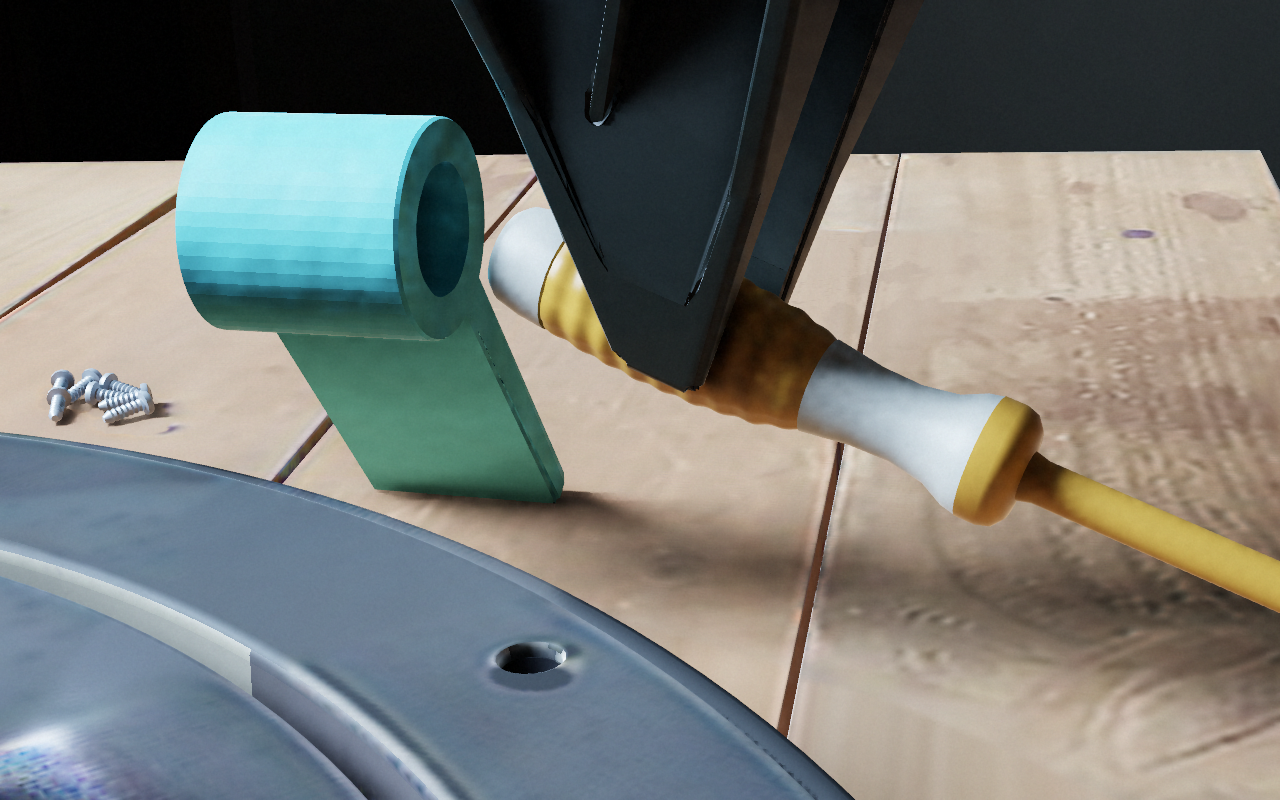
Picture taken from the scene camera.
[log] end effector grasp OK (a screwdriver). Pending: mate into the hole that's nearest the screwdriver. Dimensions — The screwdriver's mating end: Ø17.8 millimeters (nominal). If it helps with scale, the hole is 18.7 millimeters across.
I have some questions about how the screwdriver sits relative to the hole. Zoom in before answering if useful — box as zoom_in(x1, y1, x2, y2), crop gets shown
zoom_in(380, 0, 1140, 760)
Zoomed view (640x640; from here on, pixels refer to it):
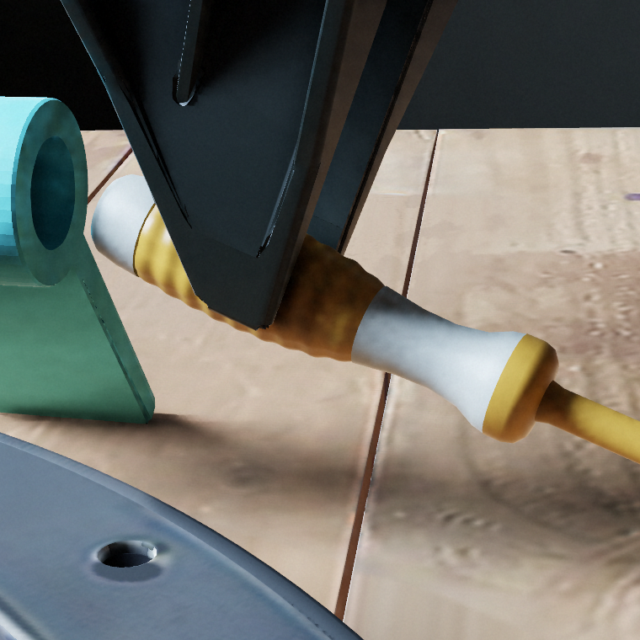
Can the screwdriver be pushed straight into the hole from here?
No. Swing the screwdriver's tail end 20° up in the image and 3° away from the camera, pivoting on its leading end. Move the screwdriver 2.3 mm up in the image and 0.6 mm away from the camera. Then slide it straight in.
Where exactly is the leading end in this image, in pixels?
(106, 209)
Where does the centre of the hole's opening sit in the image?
(53, 193)
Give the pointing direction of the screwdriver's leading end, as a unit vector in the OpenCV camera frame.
[-0.87, -0.39, 0.31]
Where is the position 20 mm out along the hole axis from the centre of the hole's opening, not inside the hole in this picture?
(168, 197)
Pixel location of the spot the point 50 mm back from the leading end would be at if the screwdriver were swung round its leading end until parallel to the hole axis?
(409, 221)
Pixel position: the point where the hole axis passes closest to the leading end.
(108, 195)
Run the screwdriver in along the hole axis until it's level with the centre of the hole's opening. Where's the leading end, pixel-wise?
(51, 206)
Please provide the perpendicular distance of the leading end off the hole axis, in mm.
2.3 mm
